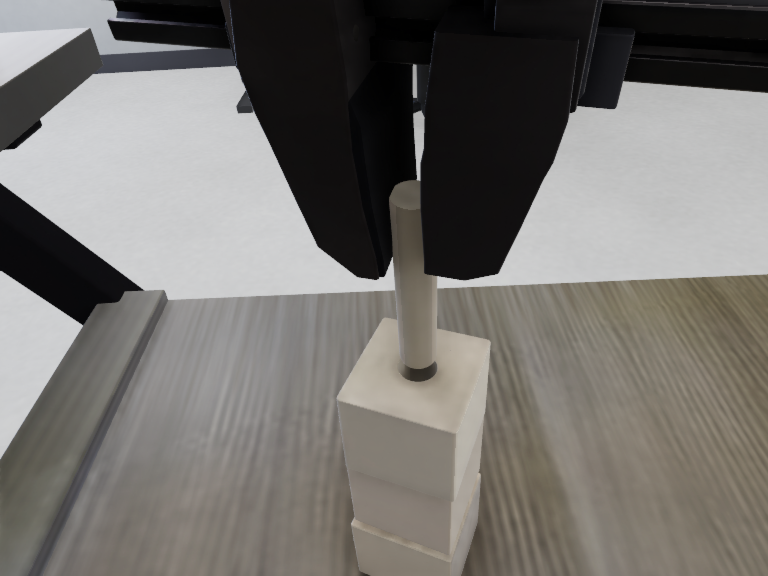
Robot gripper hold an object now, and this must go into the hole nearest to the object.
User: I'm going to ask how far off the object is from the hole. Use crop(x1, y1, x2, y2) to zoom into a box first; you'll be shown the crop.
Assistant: crop(340, 240, 530, 430)
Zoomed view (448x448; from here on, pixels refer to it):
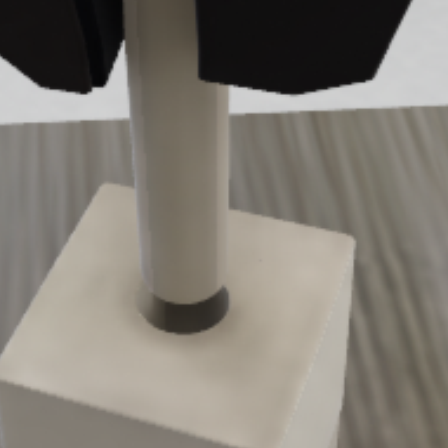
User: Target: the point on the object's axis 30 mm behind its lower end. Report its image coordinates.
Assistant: (177, 52)
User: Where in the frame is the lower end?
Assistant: (184, 270)
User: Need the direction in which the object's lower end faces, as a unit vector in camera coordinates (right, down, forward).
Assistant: [0.06, 0.69, 0.73]
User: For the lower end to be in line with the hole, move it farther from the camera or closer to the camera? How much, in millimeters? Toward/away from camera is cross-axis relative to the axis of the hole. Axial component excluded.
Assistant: 0 mm
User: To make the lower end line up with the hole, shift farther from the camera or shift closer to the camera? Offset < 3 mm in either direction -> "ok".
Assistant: ok
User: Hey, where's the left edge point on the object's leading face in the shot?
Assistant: (140, 271)
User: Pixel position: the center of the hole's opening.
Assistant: (183, 298)
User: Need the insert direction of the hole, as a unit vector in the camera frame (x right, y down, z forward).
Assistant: [0.06, 0.79, 0.61]
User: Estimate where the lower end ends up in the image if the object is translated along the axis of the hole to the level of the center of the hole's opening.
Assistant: (185, 300)
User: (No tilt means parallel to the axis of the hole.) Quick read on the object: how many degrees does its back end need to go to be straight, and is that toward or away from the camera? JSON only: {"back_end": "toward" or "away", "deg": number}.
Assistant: {"back_end": "away", "deg": 9}
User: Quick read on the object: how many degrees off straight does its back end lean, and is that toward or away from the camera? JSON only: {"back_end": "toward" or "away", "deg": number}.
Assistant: {"back_end": "toward", "deg": 9}
